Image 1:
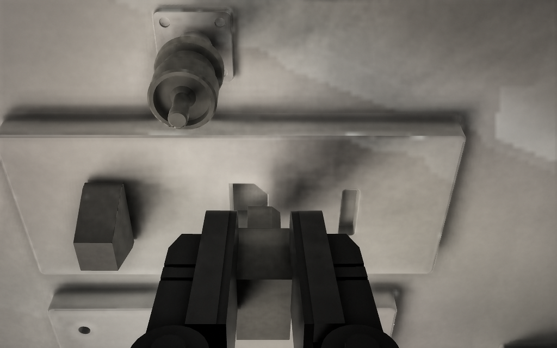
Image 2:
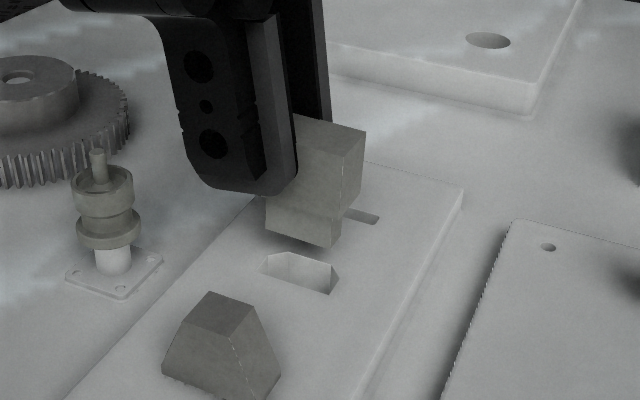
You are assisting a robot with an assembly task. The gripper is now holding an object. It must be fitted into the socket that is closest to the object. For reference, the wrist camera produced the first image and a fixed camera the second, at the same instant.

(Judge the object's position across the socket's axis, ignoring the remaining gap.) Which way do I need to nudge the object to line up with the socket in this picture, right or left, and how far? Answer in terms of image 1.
Left, 4 mm
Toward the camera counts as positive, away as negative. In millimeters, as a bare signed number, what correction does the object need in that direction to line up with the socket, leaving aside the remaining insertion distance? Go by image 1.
-1
